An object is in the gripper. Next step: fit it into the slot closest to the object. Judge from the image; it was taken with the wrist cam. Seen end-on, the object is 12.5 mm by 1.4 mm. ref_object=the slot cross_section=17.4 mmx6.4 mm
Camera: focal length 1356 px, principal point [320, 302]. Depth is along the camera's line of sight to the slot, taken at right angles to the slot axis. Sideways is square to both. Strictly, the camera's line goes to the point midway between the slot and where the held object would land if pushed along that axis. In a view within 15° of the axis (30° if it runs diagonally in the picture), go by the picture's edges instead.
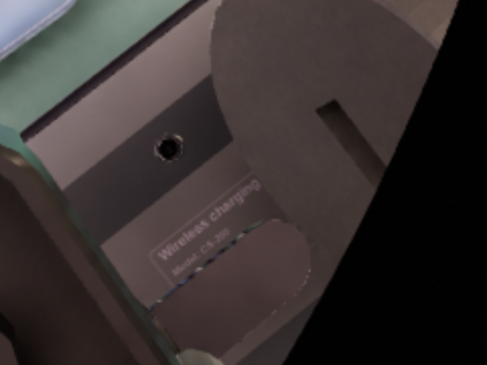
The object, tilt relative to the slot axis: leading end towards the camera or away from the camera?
towards
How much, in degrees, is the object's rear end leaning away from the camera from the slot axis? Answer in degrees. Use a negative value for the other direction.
+5
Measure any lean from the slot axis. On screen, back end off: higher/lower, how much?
Higher, 4°
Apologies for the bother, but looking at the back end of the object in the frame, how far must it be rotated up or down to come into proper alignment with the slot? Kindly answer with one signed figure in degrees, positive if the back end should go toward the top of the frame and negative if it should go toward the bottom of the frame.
-4°
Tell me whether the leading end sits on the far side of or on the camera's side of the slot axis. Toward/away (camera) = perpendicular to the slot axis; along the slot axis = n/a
far side
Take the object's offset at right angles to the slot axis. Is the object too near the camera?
No
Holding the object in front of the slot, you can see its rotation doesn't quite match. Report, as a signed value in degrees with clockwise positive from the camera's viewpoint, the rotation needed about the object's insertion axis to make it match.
-8 degrees
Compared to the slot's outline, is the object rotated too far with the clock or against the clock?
with
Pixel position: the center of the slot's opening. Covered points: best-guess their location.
[358, 149]
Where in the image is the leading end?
[302, 236]
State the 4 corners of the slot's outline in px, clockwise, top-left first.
[314, 110], [335, 98], [402, 188], [381, 197]
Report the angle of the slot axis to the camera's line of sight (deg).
57 degrees
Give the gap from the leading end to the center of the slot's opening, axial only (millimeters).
16.3 mm
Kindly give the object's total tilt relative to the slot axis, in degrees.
6 degrees
